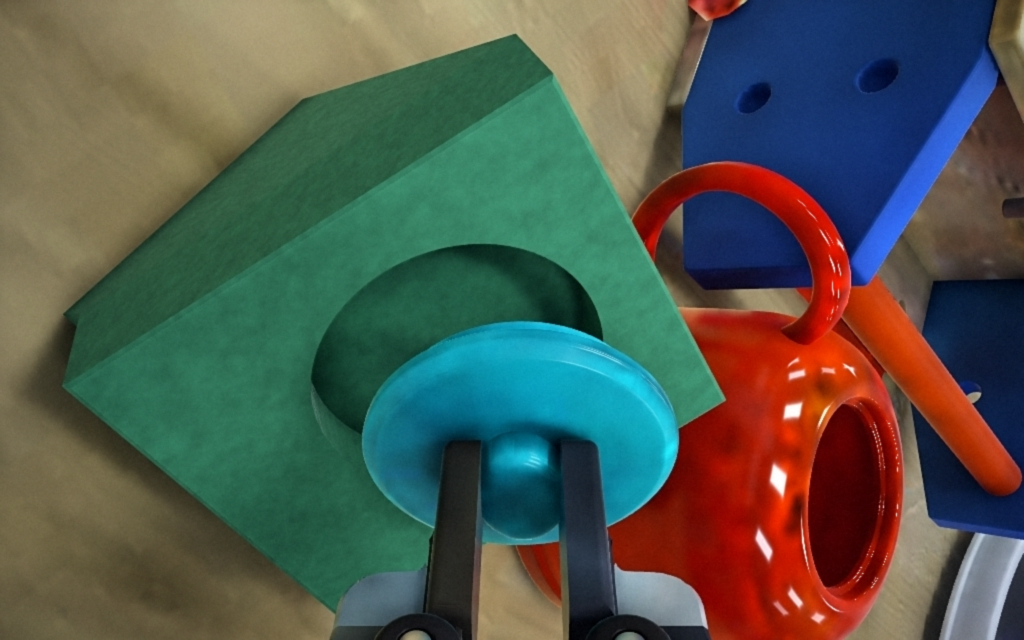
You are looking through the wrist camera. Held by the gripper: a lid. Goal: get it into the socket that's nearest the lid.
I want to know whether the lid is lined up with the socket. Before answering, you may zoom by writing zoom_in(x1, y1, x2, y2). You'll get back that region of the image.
zoom_in(160, 70, 730, 640)
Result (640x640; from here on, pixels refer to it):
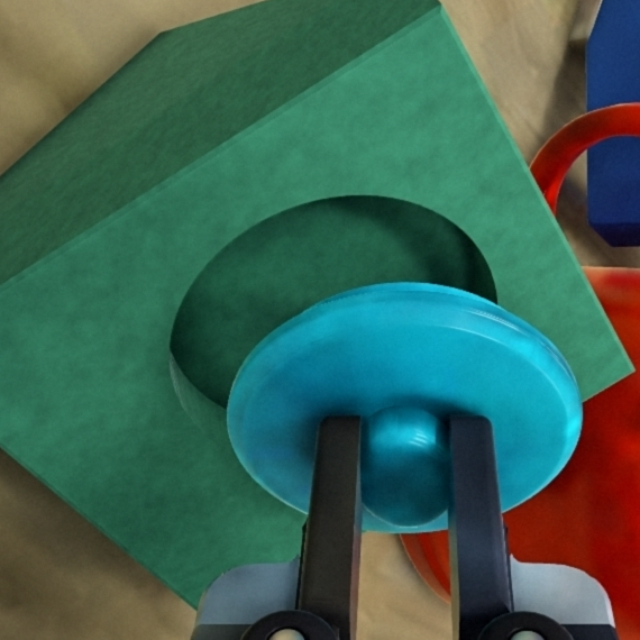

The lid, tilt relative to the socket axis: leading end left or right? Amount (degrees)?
16.5° right

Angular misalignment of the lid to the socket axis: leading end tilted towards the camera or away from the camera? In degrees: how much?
4.4° towards

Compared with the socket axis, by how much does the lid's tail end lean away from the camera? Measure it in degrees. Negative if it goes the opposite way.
4.4

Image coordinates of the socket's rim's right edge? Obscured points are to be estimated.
(494, 281)

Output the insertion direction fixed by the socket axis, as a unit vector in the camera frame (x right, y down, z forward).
[-0.26, -0.53, 0.81]

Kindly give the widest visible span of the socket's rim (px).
336

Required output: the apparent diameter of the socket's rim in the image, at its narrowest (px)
262

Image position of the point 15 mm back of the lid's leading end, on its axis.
(403, 454)

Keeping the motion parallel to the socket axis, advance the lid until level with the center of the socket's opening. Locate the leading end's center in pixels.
(381, 334)

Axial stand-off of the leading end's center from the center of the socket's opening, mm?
14.7 mm

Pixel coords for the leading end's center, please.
(403, 384)

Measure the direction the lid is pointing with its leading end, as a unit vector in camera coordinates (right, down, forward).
[0.00, -0.67, 0.75]

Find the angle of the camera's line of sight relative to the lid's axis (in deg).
47.5

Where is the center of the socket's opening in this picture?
(339, 342)
